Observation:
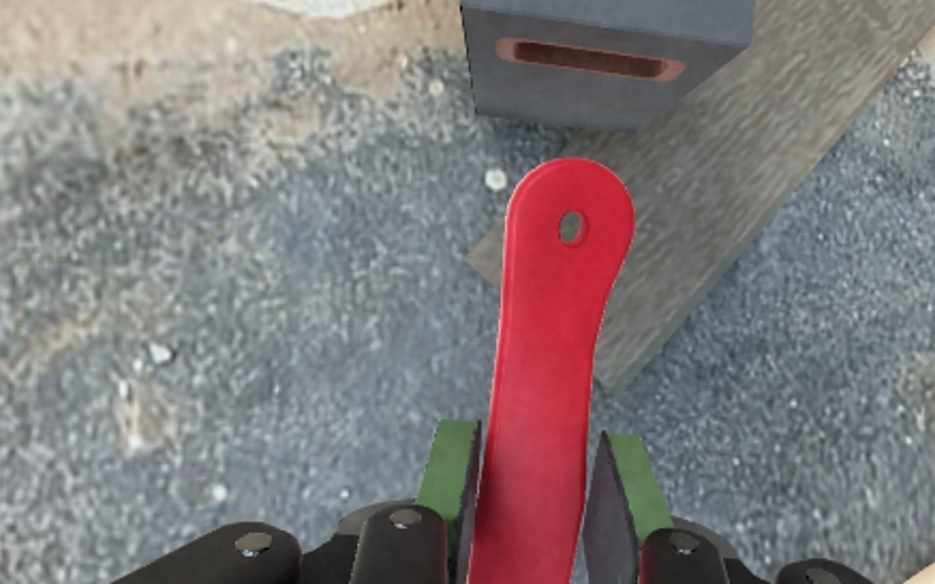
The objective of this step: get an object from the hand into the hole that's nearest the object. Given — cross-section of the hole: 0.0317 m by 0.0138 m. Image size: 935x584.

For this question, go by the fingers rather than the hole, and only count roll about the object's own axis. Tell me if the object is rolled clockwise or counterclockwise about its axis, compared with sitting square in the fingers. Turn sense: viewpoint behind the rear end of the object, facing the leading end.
Clockwise
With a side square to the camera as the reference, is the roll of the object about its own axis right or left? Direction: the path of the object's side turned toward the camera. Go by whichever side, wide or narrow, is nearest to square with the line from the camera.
Right
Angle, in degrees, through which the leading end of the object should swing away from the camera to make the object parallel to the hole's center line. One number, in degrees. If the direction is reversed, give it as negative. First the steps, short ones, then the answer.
If it were straight, the object would be seen about 82° from end-on
It's seen about 88° from end-on
Its rear end leans 88 - 82 = 6° away from the camera, so its leading end points toward the camera
So: 6
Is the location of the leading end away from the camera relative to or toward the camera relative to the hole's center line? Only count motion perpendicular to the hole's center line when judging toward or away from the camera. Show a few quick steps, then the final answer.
Leading end at (580, 158), hole at (589, 60)
Gap along the axis ≈ 20.7 mm
Pushed straight in, it lands at (590, 56)
Its miss has a component of 3.9 px toward the camera
Scale that way ≈ 1.41 px/mm
Offset = 3.9 / 1.41 = 2.8 mm
So: Toward
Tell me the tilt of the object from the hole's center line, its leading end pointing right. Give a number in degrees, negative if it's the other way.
2
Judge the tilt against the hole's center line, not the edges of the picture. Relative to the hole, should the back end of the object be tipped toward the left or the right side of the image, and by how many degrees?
Toward the right side, 2 degrees
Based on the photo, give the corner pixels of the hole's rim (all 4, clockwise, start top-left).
(513, 40), (673, 62), (656, 79), (511, 59)
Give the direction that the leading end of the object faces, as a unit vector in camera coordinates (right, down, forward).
[0.14, -0.99, -0.06]
